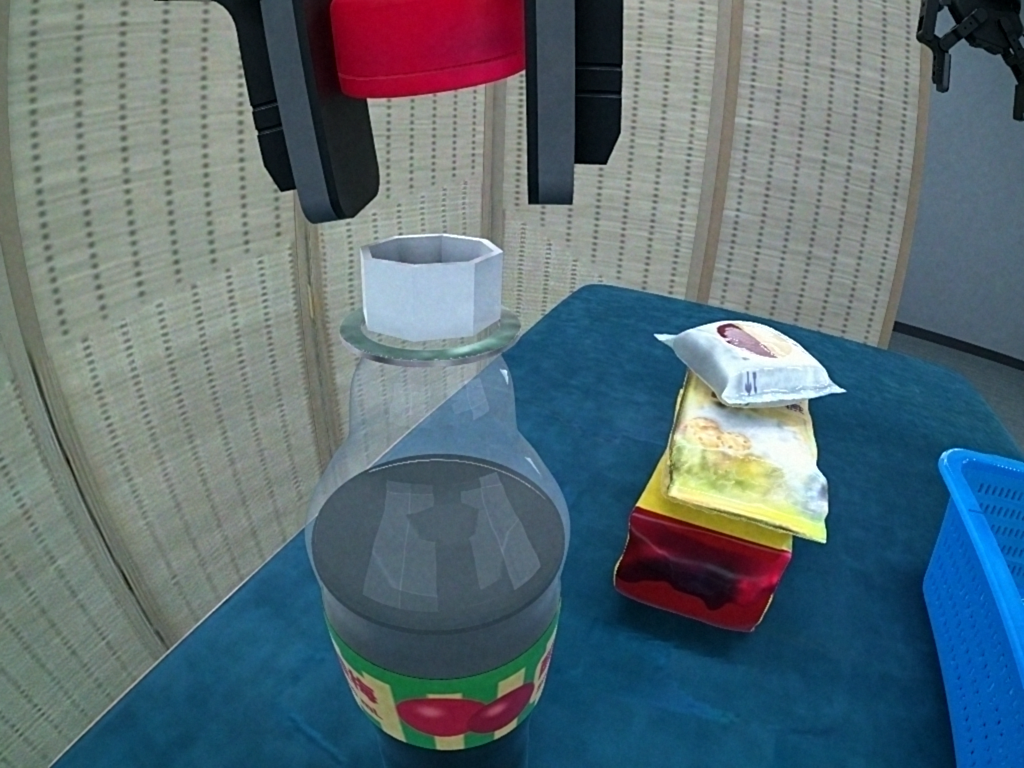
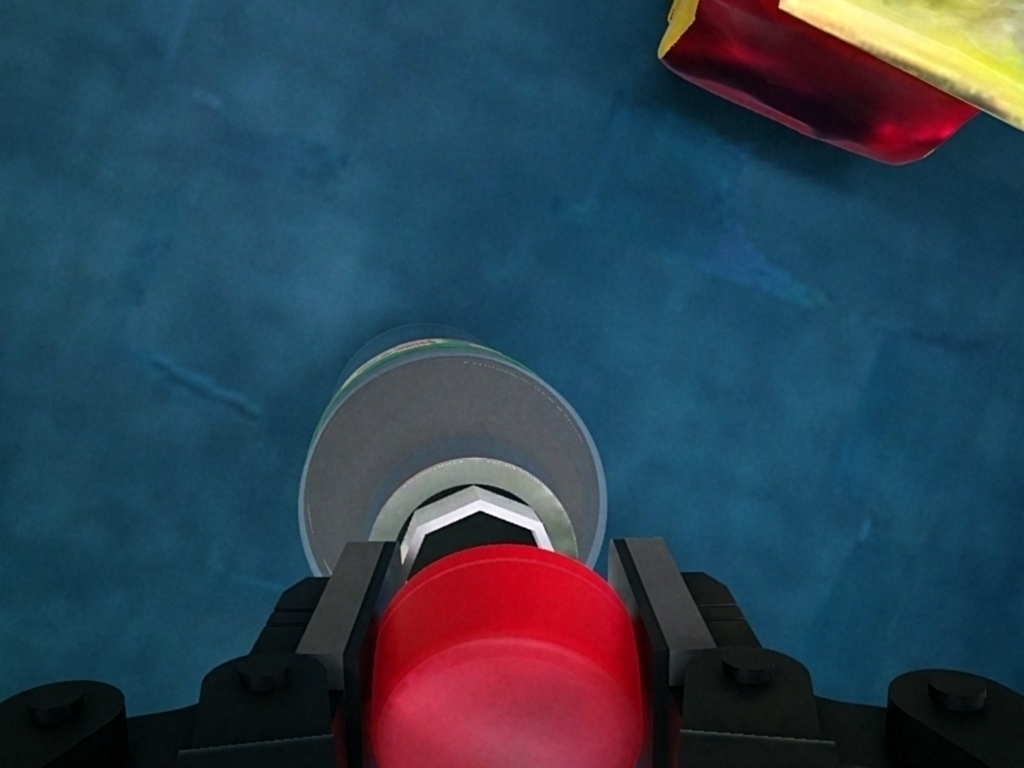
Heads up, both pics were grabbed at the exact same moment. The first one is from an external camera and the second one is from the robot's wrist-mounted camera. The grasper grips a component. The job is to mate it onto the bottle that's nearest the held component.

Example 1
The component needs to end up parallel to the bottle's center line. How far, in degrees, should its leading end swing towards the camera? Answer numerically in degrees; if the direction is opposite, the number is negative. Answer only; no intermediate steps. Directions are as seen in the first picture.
+19
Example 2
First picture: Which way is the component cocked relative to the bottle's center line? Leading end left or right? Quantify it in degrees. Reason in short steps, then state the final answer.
Leading end at (435, 70)
10 mm back along its center line: (427, 13)
If it were straight, that would be at (438, 13)
The difference has a component of 10.2 px left
At about 6.36 px/mm, that's 10.2 / 6.36 = 1.6 mm
Its back end leans asin(1.6 / 10) = 9° that way, so its leading end points right
Answer: 9° right
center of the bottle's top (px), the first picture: (429, 248)
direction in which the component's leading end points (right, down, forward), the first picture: [0.07, 0.68, 0.73]
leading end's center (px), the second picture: (506, 653)
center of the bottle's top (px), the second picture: (480, 586)
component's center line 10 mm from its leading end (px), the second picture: (506, 710)
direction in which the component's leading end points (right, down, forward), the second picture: [-0.01, -0.42, 0.91]
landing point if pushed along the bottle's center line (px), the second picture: (483, 587)
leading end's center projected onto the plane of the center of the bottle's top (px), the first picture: (432, 248)
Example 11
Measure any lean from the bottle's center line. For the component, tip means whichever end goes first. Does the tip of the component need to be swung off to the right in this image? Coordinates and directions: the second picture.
No.
